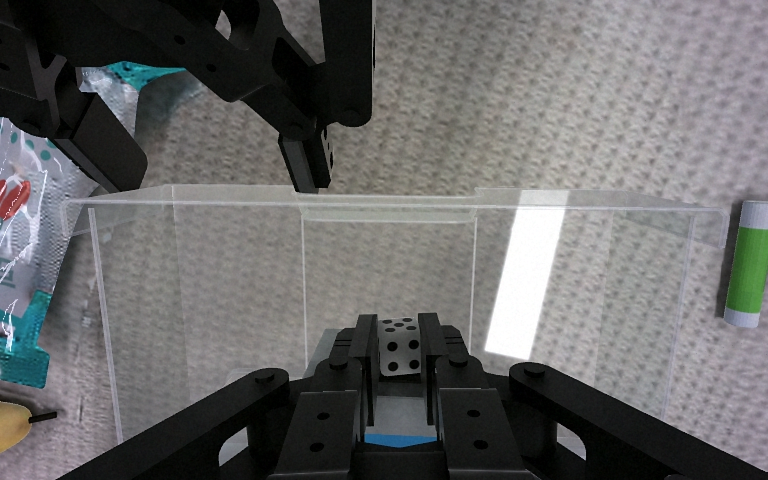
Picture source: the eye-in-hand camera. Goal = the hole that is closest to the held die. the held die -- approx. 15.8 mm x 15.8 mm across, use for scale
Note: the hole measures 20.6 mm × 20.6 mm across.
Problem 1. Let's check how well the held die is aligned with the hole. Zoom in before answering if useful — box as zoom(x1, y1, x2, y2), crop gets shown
zoom(340, 290, 460, 410)
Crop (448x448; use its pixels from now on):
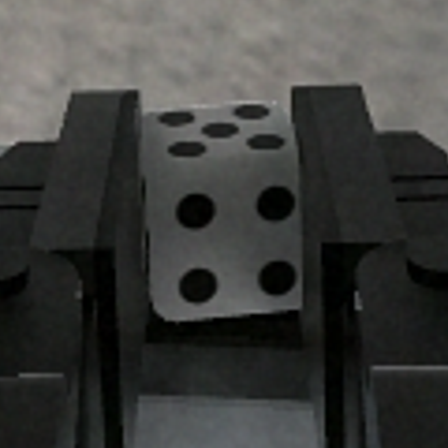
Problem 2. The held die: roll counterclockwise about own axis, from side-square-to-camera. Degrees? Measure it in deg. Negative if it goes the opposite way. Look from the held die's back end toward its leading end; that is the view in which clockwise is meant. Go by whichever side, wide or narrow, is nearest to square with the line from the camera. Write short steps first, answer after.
Across its leading end, its midline runs from (146, 289) to (302, 274)
Square to the camera, that would run from (146, 283) to (304, 280)
So it's rolled about 9° counterclockwise
Final answer: 9
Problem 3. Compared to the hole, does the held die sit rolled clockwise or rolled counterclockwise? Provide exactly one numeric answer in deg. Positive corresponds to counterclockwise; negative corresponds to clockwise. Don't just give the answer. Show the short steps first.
Across its leading end, its midline runs from (146, 289) to (302, 274)
Matched to the hole, that would run from (146, 282) to (304, 281)
So it's rolled about 10° counterclockwise
Final answer: 10
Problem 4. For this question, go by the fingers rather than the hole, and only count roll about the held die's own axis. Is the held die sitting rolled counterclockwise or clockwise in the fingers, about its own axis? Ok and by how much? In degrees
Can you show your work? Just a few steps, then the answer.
Across its leading end, its midline runs from (146, 289) to (302, 274)
Square in the fingers, that would run from (146, 283) to (304, 280)
So it's rolled about 9° counterclockwise
Final answer: 9° counterclockwise
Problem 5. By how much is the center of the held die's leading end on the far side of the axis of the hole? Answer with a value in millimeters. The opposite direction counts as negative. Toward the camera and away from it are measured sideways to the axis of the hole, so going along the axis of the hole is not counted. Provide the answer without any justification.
-7.7
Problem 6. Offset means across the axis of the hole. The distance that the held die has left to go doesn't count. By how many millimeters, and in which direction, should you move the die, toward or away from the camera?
7.7 mm away from the camera
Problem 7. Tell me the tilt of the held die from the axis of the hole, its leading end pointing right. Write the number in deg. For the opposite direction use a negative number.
3
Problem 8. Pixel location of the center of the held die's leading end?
(225, 281)
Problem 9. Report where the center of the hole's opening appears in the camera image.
(241, 285)
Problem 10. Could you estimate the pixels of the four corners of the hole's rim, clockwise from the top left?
(147, 236), (335, 243), (348, 341), (134, 333)
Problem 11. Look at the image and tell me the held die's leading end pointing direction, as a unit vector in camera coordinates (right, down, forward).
[0.04, 0.98, 0.21]
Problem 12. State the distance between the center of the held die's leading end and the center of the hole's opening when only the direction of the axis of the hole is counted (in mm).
4.4
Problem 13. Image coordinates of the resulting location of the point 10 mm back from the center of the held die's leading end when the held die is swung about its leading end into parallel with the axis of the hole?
(227, 185)
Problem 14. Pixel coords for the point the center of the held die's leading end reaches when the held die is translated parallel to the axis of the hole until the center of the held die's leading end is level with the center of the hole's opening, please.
(224, 323)
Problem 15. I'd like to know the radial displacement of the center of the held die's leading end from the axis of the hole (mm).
7.9
